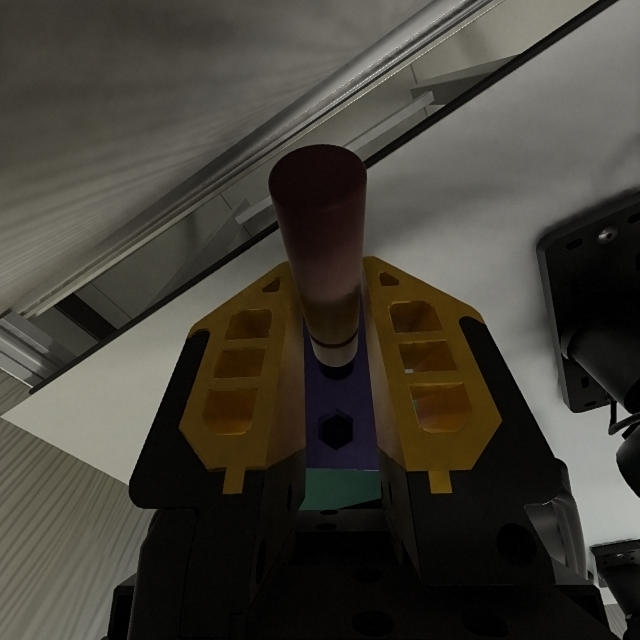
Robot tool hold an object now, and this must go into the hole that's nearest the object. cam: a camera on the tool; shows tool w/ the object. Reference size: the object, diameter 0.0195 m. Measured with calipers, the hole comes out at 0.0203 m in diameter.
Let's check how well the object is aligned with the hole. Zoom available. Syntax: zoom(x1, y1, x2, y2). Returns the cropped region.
zoom(240, 230, 410, 400)
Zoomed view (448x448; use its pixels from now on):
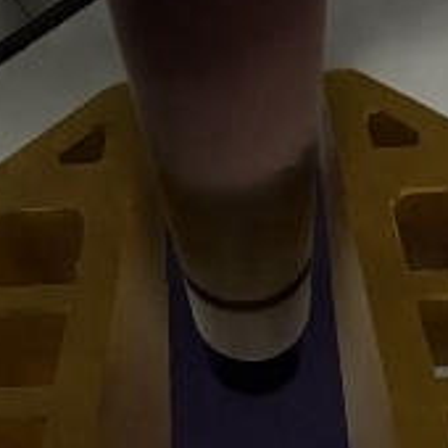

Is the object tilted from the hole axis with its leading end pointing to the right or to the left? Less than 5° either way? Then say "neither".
neither

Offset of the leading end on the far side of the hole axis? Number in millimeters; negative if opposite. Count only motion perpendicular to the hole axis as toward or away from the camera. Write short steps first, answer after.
Leading end at (251, 308), hole at (253, 346)
Gap along the axis ≈ 31.6 mm
Pushed straight in, it lands at (255, 357)
Its miss has a component of 10.8 px nearer to the camera
Scale that way ≈ 4.69 px/mm
Offset = 10.8 / 4.69 = 2.3 mm
Final answer: -2.3

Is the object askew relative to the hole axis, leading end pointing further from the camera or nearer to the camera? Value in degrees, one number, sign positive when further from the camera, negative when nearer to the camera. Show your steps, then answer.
If it were straight, the object would be seen about 19° from end-on
It's seen about 23° from end-on
Its back end leans 23 - 19 = 4° further from the camera, so its leading end points nearer to the camera
Final answer: -4
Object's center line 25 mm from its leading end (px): (244, 241)
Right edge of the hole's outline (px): (302, 342)
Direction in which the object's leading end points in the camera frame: [0.09, 0.46, 0.88]
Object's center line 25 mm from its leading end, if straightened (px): (246, 251)
